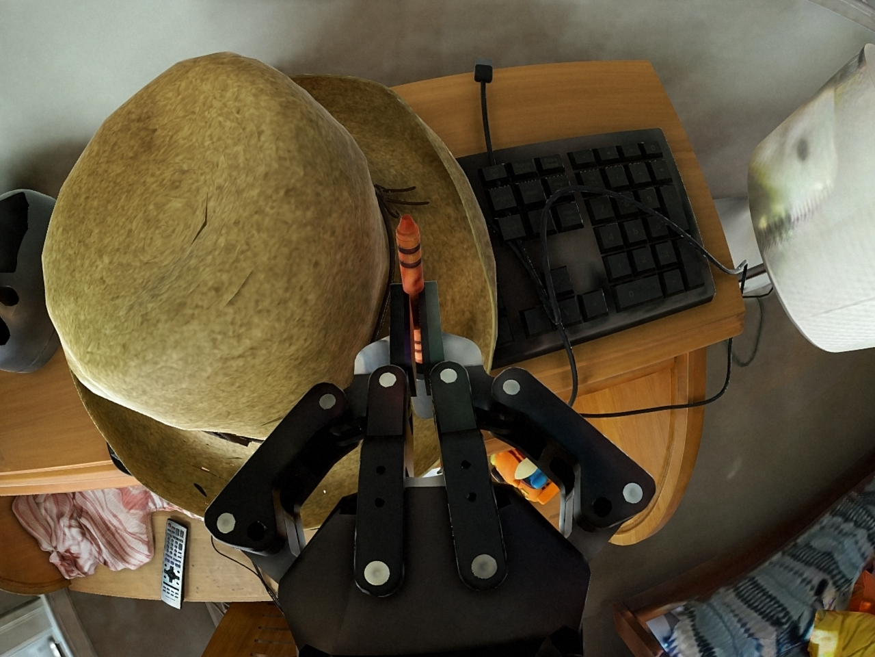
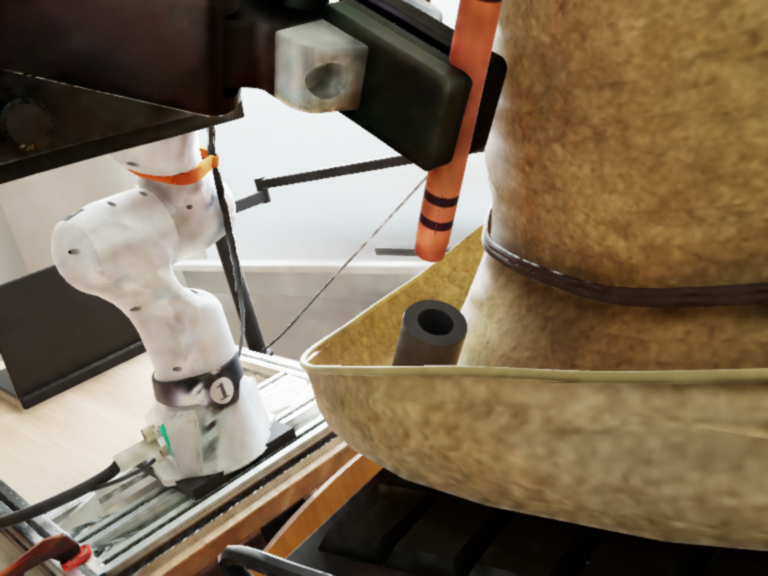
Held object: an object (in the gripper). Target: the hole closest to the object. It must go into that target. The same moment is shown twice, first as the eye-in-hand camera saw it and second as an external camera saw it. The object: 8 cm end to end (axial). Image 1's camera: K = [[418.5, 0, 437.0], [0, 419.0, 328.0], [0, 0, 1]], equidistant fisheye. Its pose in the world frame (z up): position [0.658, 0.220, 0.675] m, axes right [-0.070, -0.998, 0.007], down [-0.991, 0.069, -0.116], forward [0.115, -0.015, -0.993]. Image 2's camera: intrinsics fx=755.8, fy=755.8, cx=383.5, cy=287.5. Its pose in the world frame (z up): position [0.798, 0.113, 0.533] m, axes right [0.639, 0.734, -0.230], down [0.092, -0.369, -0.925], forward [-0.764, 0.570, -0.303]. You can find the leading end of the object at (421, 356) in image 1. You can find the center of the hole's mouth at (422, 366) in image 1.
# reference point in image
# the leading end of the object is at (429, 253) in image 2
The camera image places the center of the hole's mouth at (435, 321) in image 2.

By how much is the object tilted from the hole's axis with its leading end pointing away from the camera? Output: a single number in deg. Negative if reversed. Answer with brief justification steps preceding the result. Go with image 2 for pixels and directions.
Leading end at (429, 253)
50 mm back along its center line: (471, 50)
If it were straight, that would be at (477, 54)
The difference has a component of 2.5 px away from the camera
At about 2.17 px/mm, that's 2.5 / 2.17 = 1.2 mm
Its tail end leans asin(1.2 / 50) = 1° that way, so its leading end points toward the camera
Final answer: -1
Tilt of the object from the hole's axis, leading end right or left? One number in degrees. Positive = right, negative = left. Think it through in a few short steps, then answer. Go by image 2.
Leading end at (429, 253)
50 mm back along its center line: (471, 50)
If it were straight, that would be at (477, 54)
The difference has a component of 7.1 px left
At about 5.19 px/mm, that's 7.1 / 5.19 = 1.4 mm
Its tail end leans asin(1.4 / 50) = 2° that way, so its leading end points right
Final answer: 2
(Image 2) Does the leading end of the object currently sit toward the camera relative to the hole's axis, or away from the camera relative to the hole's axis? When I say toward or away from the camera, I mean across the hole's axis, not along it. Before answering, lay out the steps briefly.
Image 2: leading end at (429, 253), hole at (435, 321)
Image 1: leading end at (421, 356), hole at (422, 366)
Let g be the gap along the axis, d the offset away from image 2's camera, and s the offset to the right in image 2
s ≈ -5.6 mm
In image 2 it looks 15.2 mm out along the axis: 0.73 g + 0.68 d + 0.01 s = 15.2
In image 1 it looks 4.4 mm out along the axis: 0.56 g - 0.45 d + 0.7 s = 4.4
Solving: g = 17.7 mm, d = 3.5 mm
Final answer: Away
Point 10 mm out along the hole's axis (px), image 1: (420, 354)
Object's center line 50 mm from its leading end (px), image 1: (412, 281)
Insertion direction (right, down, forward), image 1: [0.03, 0.63, 0.78]
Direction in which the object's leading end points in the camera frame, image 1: [0.03, 0.60, 0.80]
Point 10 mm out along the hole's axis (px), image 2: (443, 292)
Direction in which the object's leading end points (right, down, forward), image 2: [-0.12, 0.76, 0.64]
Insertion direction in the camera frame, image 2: [-0.15, 0.73, 0.66]
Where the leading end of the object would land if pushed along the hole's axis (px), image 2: (416, 307)
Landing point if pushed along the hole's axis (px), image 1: (423, 377)
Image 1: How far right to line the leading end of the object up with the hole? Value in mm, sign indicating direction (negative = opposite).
-0.1
